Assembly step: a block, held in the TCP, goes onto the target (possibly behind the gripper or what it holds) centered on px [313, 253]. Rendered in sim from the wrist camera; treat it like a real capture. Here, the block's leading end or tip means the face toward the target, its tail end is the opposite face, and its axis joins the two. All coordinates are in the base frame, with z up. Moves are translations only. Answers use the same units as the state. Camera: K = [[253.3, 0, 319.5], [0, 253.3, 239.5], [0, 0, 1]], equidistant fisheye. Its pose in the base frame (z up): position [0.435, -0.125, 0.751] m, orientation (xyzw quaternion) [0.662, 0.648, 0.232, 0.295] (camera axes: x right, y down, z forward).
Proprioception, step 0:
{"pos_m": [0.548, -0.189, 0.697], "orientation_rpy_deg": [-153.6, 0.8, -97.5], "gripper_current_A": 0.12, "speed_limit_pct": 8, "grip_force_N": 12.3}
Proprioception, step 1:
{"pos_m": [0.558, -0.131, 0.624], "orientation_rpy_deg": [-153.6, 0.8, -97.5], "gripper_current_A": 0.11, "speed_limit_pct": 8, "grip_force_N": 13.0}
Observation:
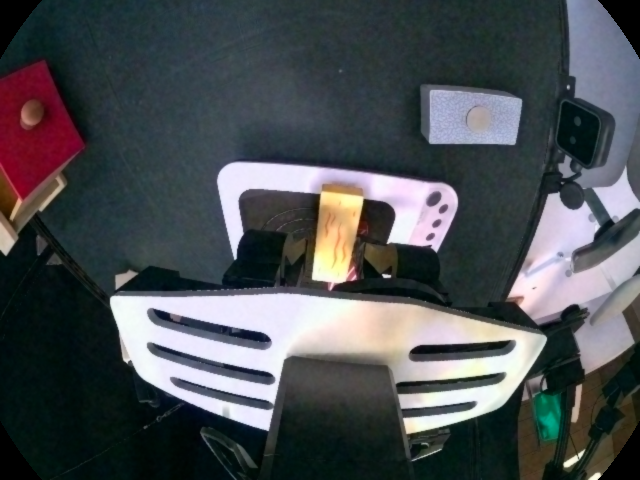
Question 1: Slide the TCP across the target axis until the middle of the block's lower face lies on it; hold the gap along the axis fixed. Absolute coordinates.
[0.590, -0.149, 0.624]

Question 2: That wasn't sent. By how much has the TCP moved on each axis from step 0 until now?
[0.010, 0.058, -0.073]
